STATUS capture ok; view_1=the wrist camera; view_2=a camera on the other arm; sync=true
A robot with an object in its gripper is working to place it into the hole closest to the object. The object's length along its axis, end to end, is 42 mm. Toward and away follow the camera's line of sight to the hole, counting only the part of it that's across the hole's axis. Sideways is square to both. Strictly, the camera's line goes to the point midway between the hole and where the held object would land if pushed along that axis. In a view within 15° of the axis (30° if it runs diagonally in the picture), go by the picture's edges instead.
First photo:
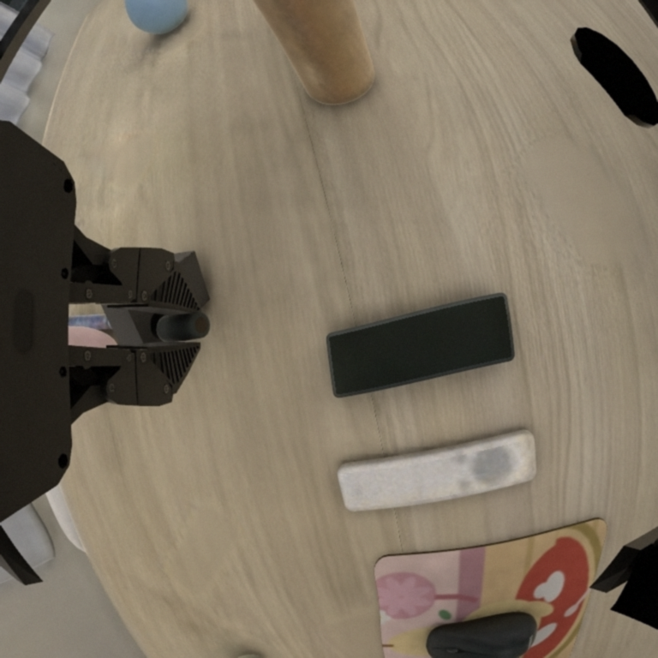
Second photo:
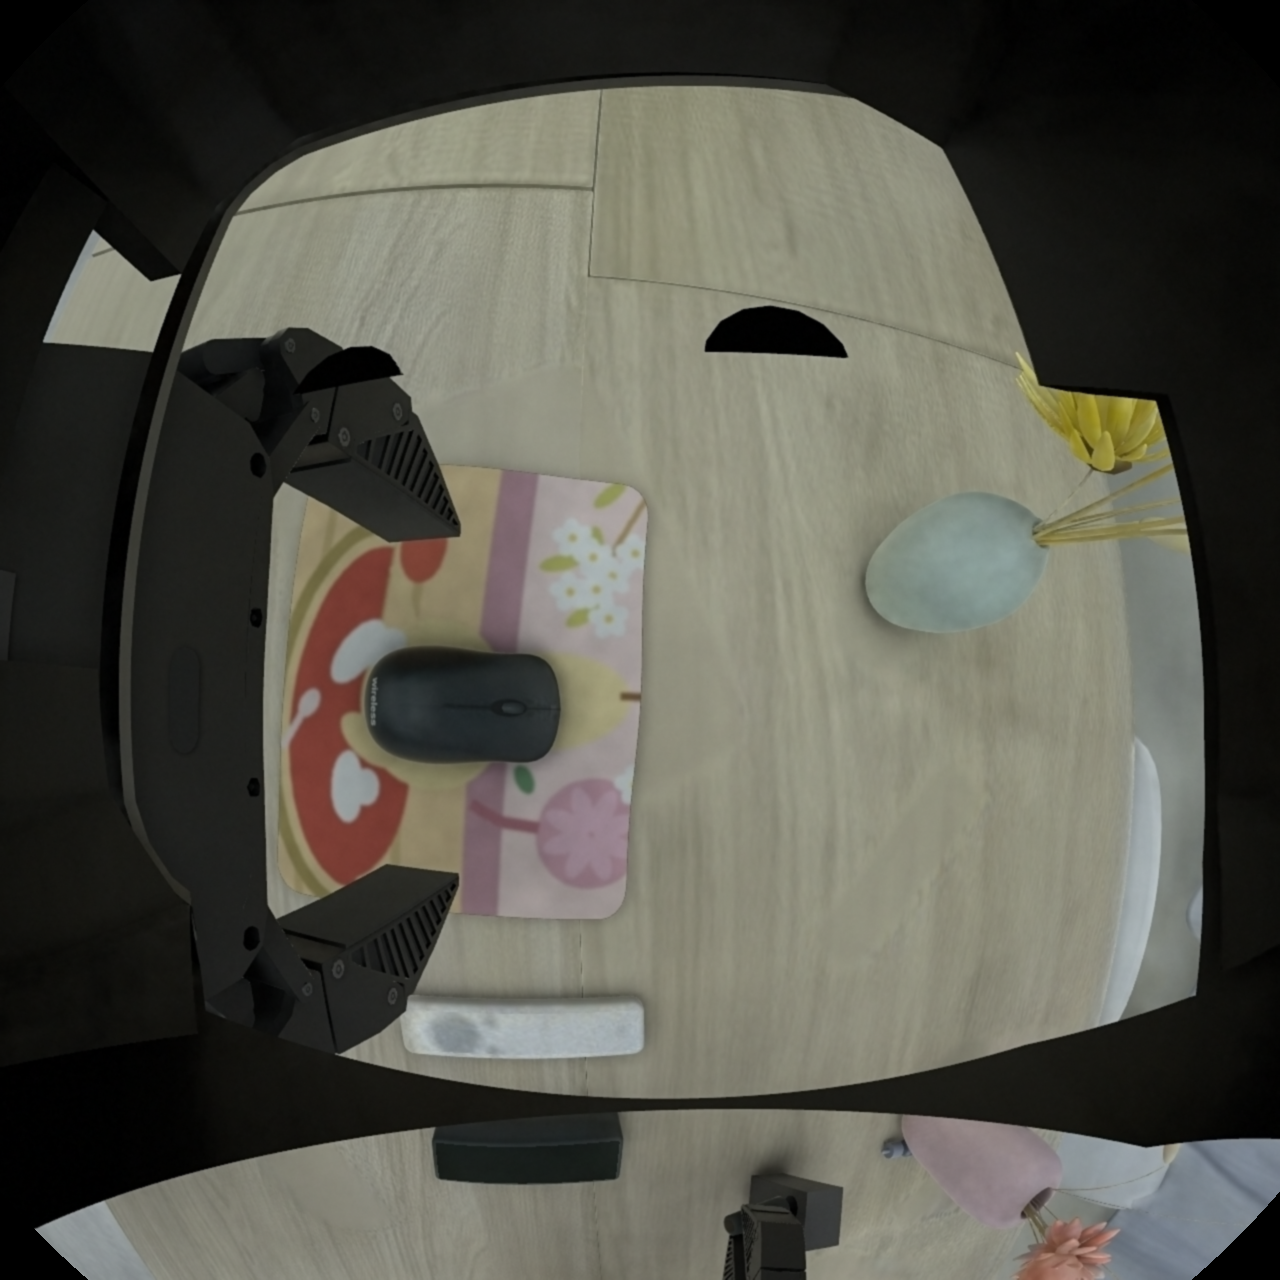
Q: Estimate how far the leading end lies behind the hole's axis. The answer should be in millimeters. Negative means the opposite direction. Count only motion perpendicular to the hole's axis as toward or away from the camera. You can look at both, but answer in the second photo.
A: -2.4

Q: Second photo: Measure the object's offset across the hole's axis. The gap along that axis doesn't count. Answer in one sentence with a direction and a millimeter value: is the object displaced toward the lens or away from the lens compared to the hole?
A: It is displaced 2.4 mm toward the lens.

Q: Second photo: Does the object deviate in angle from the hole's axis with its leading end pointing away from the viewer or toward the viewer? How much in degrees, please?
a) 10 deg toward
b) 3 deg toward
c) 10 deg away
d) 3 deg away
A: c

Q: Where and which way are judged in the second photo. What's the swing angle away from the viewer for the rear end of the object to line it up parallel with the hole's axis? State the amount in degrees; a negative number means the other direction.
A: 10

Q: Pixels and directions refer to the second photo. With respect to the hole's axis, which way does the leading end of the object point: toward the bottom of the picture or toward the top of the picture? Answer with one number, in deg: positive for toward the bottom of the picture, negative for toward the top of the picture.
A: -11
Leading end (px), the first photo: (166, 328)
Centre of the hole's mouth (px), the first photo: (159, 324)
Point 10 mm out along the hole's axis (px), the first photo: (169, 324)
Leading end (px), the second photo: (782, 1207)
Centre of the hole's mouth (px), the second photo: (790, 1207)
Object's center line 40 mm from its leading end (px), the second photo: (731, 1222)
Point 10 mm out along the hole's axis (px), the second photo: (777, 1209)
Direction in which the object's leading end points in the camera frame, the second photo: [0.89, 0.26, 0.38]
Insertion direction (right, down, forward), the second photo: [0.96, 0.24, 0.13]
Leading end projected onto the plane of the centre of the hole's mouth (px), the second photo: (792, 1206)
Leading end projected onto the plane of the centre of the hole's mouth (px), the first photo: (159, 328)
